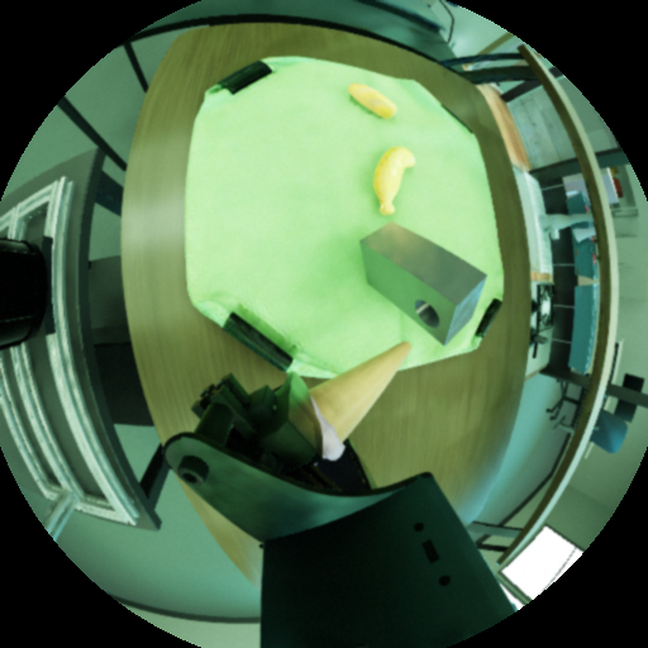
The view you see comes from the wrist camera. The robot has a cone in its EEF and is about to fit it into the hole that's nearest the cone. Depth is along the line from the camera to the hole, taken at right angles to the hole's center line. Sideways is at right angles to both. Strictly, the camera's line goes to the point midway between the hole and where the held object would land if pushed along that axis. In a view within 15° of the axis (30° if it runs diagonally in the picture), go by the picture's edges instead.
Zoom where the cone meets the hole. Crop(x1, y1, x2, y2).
crop(280, 260, 480, 460)
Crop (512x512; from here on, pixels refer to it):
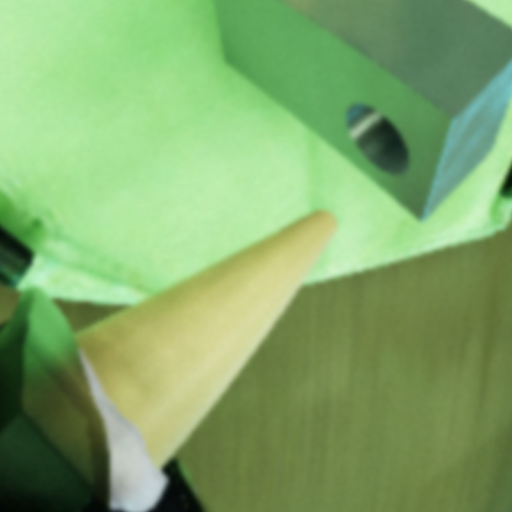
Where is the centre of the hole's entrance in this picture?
[376, 140]
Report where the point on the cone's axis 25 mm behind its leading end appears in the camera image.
[240, 297]
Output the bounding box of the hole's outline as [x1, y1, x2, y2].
[346, 103, 409, 175]
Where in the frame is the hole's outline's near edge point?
[392, 124]
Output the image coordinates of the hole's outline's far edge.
[362, 154]
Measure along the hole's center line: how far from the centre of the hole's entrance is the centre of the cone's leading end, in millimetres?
19 mm
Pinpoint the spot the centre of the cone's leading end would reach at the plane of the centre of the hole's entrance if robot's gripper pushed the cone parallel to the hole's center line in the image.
[394, 159]
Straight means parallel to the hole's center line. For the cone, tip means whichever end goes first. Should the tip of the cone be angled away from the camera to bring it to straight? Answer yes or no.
no
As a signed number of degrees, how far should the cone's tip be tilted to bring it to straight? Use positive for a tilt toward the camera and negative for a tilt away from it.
+3°
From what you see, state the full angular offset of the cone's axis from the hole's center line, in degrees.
4
